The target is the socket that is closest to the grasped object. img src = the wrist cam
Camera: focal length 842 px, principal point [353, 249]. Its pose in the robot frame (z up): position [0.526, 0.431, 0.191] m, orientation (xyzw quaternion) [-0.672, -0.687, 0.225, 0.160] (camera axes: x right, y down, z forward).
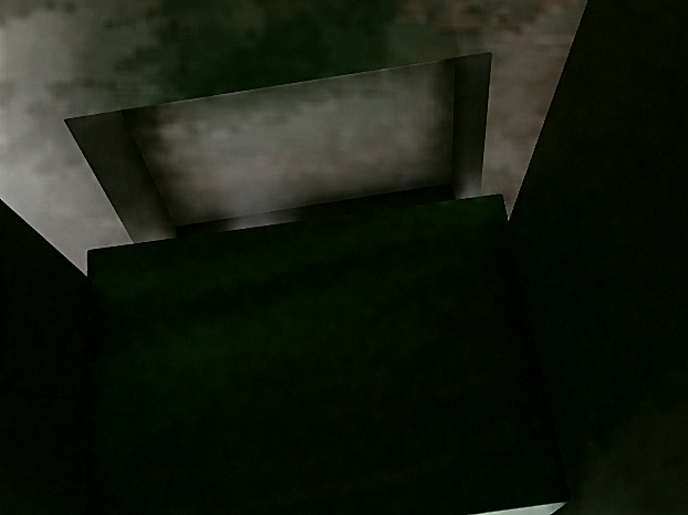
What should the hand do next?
Swing the grasped object's rear end 8 degrees to the near side, pivoting on its leading end. Then slide it straight in.

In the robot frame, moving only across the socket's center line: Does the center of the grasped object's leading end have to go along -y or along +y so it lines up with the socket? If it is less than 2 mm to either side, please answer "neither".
neither

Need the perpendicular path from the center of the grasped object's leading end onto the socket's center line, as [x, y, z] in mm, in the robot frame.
[0.0, 0.2, -0.3]

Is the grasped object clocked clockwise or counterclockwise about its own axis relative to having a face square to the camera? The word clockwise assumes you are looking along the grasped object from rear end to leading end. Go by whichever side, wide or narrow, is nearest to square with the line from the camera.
counterclockwise

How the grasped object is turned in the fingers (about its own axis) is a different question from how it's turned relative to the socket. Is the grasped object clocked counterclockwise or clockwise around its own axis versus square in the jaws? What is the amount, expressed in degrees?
0 degrees

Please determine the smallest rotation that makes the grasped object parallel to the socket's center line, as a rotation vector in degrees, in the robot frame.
[1, -8, 1]

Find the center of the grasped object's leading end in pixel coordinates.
[315, 296]

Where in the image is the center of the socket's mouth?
[306, 211]

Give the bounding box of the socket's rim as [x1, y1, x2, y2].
[63, 51, 492, 321]

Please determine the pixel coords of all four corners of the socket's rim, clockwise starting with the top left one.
[63, 119], [492, 51], [473, 274], [178, 321]

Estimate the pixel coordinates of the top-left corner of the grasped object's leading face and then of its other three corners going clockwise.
[85, 248], [503, 192], [471, 328], [187, 367]

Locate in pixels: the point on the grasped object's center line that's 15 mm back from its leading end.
[331, 434]

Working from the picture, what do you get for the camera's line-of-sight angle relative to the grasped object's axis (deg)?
69

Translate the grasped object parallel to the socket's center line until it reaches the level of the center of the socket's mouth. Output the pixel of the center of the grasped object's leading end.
[304, 210]
